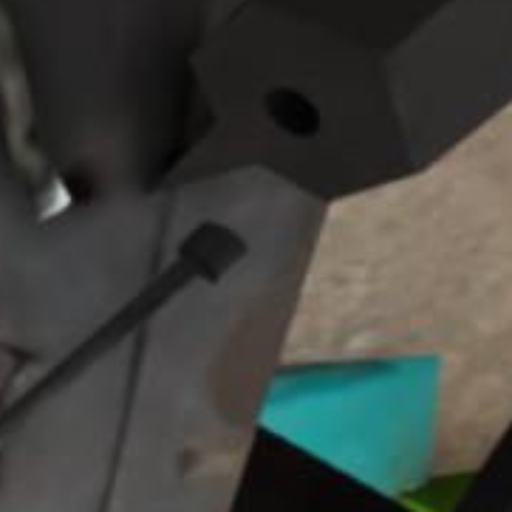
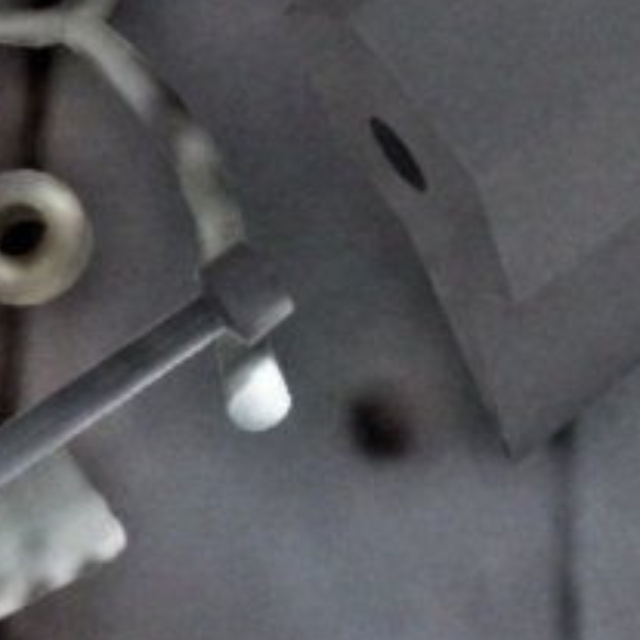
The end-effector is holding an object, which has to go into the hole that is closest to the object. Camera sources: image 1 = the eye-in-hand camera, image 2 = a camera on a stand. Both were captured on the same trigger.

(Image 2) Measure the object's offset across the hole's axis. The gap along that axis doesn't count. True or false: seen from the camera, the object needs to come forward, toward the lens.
False

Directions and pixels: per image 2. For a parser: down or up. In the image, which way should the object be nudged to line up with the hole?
up

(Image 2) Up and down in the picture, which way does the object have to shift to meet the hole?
Up

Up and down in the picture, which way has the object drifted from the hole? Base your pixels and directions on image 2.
Down

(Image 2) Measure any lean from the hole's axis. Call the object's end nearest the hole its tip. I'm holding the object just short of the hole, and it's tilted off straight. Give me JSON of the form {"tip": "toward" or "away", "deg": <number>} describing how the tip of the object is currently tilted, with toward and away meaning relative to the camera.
{"tip": "away", "deg": 2.0}
